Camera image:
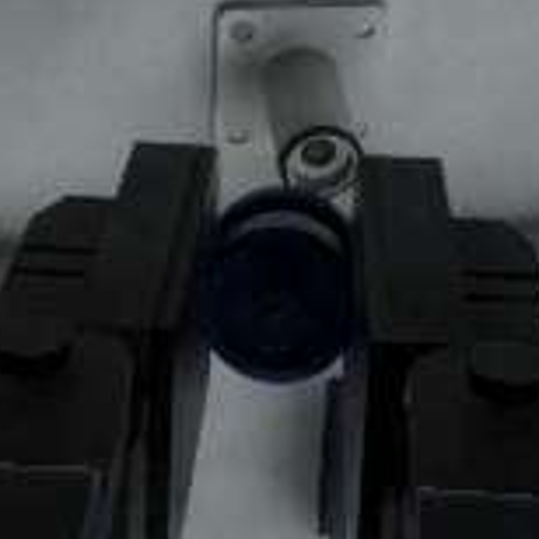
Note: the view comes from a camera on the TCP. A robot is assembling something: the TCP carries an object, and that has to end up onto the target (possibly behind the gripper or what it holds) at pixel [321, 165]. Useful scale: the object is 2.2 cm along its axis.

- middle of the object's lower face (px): (283, 263)
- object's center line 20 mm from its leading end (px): (276, 324)
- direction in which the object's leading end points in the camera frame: [0.03, -0.10, 0.99]
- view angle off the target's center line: 35°
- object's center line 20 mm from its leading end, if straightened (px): (317, 421)
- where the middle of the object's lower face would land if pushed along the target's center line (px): (254, 128)
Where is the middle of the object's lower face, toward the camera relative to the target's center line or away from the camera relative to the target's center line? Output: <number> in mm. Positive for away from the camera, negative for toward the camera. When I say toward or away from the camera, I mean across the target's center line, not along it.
-5.9
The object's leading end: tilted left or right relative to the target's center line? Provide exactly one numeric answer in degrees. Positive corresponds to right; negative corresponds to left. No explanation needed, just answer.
4
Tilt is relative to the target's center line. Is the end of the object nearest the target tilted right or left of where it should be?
right
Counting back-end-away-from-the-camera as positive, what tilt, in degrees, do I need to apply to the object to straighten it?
25 degrees
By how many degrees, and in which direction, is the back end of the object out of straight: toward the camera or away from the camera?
25°, toward the camera
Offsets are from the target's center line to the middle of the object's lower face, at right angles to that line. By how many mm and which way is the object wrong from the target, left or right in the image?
5.4 mm left
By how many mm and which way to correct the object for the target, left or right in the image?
5.4 mm right
